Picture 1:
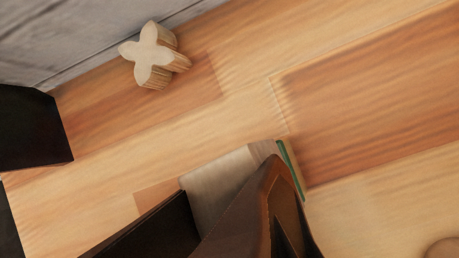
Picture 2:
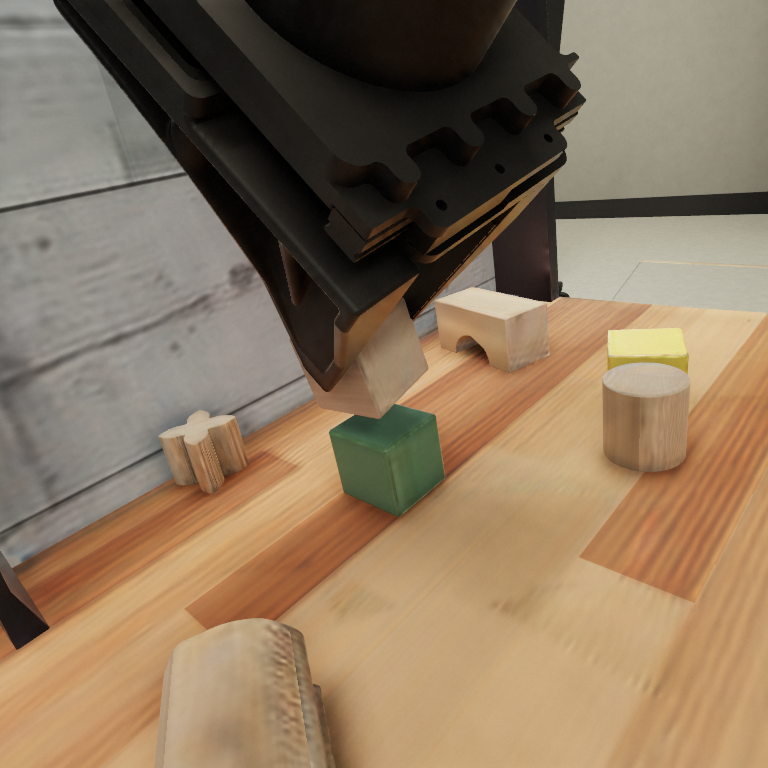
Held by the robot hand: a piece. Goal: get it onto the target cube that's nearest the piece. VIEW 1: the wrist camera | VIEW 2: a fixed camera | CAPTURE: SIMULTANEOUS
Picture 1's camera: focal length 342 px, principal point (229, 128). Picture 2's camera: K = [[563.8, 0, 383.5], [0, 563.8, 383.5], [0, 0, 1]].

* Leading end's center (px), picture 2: (374, 389)
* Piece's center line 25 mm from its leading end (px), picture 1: (232, 199)
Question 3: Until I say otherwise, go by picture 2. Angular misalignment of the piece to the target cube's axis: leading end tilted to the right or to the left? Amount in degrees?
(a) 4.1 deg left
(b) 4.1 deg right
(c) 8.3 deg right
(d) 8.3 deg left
c
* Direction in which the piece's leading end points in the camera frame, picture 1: [0.42, -0.04, 0.91]
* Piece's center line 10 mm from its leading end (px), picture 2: (365, 365)
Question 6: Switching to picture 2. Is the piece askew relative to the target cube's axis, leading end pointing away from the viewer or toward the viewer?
Away
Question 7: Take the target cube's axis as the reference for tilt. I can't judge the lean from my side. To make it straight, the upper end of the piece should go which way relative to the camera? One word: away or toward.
away
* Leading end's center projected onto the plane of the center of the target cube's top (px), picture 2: (380, 421)
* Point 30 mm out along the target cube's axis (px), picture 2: (366, 345)
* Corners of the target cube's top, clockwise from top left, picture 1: (222, 160), (281, 138), (306, 203), (245, 222)
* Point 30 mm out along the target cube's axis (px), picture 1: (249, 194)
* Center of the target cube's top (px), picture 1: (263, 181)
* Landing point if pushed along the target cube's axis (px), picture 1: (262, 180)
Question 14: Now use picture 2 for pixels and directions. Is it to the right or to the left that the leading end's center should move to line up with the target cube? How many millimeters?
Right, 0.3 mm
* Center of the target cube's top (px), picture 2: (381, 421)
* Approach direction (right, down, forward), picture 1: [0.26, -0.02, 0.97]
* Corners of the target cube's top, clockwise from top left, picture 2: (326, 430), (379, 397), (437, 413), (384, 450)
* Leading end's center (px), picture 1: (257, 185)
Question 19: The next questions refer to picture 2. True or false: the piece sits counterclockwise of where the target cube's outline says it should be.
True.
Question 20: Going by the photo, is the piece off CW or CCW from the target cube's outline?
It's off 4.3° CCW.
